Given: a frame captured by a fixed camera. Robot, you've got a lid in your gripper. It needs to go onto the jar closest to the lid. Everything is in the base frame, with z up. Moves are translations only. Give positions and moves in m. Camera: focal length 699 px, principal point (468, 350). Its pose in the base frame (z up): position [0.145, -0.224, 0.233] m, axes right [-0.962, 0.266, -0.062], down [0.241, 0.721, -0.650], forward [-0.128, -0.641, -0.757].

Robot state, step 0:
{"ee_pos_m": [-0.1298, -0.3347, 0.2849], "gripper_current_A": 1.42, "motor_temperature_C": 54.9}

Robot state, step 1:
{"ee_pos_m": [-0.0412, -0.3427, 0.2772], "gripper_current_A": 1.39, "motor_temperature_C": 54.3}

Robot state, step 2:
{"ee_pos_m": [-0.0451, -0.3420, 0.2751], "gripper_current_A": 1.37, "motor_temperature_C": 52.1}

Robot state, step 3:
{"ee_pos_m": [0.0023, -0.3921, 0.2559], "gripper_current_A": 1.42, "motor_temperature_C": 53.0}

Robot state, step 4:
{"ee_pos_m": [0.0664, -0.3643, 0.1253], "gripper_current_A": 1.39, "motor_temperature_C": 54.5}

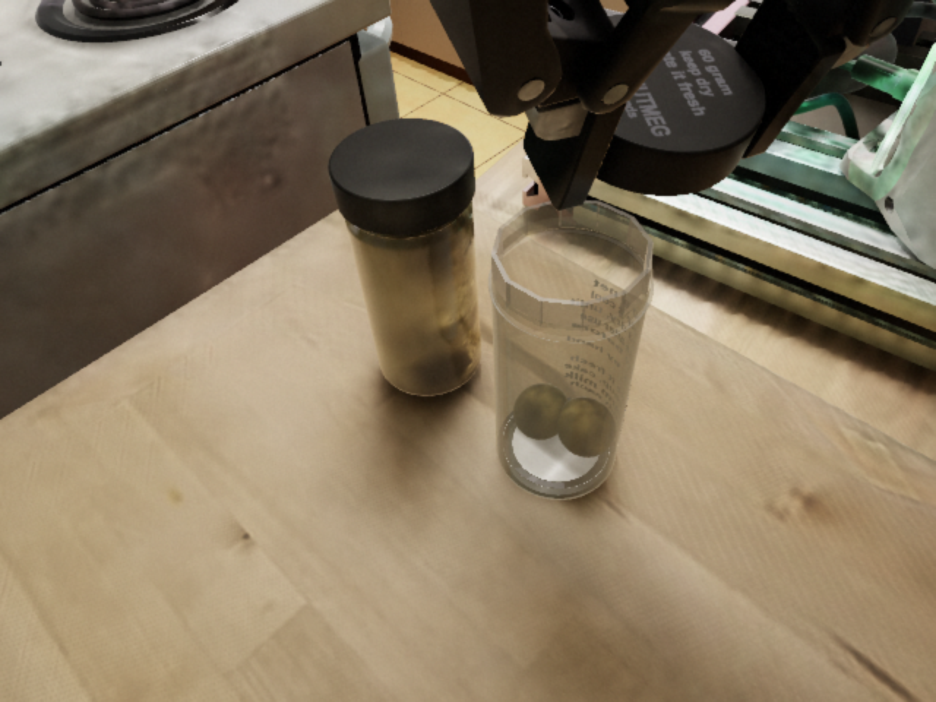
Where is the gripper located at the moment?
[0.0664, -0.3643, 0.1253]

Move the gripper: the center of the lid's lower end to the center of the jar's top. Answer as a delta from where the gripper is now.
[0.0201, 0.0065, -0.0306]

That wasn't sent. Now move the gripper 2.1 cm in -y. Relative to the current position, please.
[0.0000, -0.0210, 0.0000]
